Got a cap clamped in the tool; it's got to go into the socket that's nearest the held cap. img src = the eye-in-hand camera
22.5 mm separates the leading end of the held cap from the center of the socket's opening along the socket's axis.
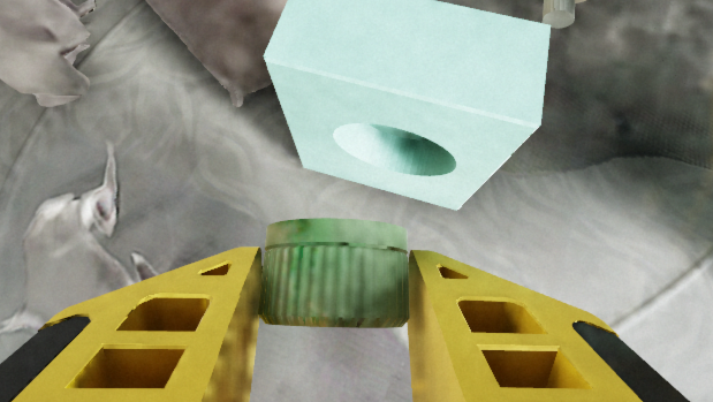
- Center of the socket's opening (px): [393, 151]
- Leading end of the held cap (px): [337, 231]
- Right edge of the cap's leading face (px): [406, 233]
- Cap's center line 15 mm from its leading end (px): [334, 312]
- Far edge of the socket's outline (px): [386, 169]
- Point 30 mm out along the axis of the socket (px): [360, 282]
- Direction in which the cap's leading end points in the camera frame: [0.02, -0.89, 0.45]
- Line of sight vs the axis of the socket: 70.6°
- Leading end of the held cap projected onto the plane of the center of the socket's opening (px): [365, 132]
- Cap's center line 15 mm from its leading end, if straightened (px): [314, 309]
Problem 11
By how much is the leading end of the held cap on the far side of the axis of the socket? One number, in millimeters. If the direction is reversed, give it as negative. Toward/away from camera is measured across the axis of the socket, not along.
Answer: -8
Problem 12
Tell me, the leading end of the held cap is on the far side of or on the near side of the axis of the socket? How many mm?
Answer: Near side, 8 mm
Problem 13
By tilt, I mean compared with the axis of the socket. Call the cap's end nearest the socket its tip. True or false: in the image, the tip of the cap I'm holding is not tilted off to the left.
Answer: False
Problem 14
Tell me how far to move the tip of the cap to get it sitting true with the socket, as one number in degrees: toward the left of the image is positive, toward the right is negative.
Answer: -14.8°
